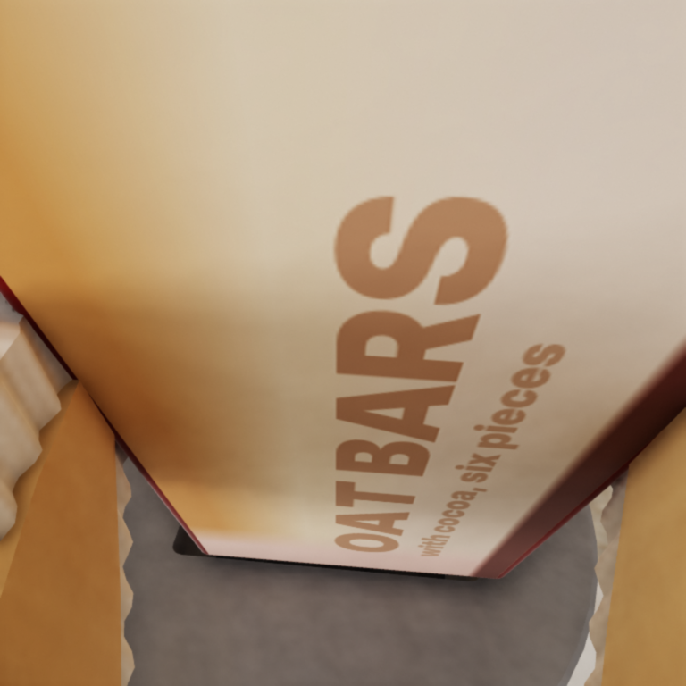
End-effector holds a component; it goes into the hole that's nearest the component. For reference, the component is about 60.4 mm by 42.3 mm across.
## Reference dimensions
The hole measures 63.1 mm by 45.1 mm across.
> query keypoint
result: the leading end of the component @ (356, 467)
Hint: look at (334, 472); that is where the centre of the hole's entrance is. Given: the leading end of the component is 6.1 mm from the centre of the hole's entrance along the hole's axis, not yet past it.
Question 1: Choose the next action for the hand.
Tilt the component's back end 11° away from the camera, pivoting on its leading end. Shift the component 5.2 mm left and 2.5 mm away from the camera. Then guide it straight in.
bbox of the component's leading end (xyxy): [200, 379, 504, 581]
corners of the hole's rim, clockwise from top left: (226, 391), (459, 410), (481, 582), (169, 553)
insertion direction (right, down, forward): [-0.03, 0.75, 0.66]
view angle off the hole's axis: 34°
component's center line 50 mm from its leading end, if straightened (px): (372, 281)
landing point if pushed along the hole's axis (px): (355, 483)
